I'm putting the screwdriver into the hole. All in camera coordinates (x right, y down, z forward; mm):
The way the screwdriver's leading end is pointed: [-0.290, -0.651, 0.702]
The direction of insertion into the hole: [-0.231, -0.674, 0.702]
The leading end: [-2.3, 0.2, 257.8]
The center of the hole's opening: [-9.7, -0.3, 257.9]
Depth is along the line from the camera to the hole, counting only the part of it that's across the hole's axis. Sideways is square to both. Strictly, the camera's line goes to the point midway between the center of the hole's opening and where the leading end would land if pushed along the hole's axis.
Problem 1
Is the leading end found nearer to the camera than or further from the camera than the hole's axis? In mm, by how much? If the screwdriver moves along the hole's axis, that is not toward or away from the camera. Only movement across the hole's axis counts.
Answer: further, 1.7 mm

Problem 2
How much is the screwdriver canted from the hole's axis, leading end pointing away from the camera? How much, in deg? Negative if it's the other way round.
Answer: 0

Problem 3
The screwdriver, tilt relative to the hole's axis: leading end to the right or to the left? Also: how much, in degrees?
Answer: left, 4°

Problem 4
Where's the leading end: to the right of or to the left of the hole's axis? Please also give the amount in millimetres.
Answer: right, 7.0 mm
